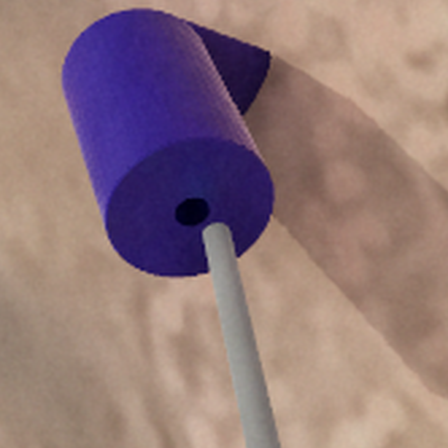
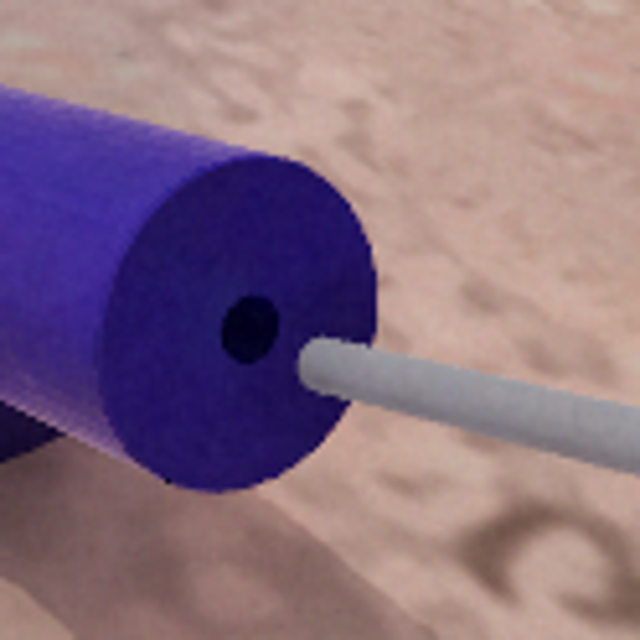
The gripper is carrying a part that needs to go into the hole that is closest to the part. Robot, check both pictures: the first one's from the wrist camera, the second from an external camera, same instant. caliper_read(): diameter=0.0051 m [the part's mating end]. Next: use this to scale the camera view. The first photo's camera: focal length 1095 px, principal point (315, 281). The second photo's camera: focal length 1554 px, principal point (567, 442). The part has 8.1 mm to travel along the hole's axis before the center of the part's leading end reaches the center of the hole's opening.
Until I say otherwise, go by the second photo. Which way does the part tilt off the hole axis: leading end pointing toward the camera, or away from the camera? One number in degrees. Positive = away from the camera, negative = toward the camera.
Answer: +6
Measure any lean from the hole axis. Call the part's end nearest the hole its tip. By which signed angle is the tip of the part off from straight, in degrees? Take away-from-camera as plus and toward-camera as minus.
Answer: +6°
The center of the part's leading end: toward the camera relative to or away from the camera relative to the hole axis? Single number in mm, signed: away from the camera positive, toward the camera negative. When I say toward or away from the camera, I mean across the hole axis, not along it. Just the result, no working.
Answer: +2.6
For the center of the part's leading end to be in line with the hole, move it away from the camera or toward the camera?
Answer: toward
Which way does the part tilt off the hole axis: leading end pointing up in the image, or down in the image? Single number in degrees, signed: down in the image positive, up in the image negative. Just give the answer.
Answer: +4
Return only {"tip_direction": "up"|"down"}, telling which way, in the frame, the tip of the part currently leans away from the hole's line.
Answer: {"tip_direction": "down"}
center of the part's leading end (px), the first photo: (216, 234)
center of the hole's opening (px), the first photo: (192, 212)
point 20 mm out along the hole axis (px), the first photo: (219, 277)
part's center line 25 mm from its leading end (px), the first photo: (236, 321)
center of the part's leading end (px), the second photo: (320, 364)
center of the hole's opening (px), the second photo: (250, 329)
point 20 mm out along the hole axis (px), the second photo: (388, 381)
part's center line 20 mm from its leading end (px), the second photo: (456, 397)
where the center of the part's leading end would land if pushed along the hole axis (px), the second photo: (267, 343)
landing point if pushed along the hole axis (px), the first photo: (205, 208)
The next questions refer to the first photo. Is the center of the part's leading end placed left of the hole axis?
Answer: no
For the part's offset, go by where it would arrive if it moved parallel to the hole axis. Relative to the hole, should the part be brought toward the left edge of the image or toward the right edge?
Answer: It should be brought toward the left edge.
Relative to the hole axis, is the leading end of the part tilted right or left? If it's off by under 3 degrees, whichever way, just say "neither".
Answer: right
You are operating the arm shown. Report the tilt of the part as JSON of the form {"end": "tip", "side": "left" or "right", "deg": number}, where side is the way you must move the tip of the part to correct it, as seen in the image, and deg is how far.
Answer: {"end": "tip", "side": "left", "deg": 7}
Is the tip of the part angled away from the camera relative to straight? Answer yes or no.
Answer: yes
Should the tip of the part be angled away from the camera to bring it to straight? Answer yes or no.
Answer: no
